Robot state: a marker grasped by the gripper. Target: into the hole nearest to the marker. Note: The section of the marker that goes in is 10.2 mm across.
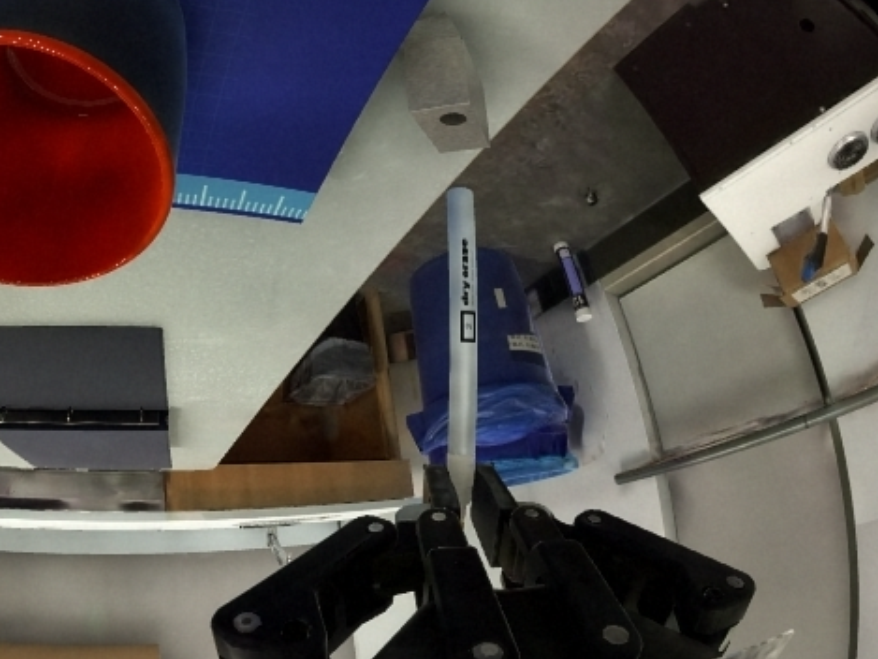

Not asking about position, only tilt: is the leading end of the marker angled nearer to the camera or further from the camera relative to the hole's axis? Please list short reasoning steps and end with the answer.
If it were straight, the marker would be seen about 71° from end-on
It's seen about 66° from end-on
Its back end leans 71 - 66 = 5° nearer to the camera, so its leading end points further from the camera
So: further
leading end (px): (459, 191)
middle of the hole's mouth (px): (453, 119)
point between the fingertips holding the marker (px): (456, 489)
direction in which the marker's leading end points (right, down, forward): [0.01, -1.00, -0.05]
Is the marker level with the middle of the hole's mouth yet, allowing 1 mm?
no
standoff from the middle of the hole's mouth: 33.7 mm
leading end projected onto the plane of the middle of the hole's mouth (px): (453, 117)
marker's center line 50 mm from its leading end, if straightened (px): (464, 318)
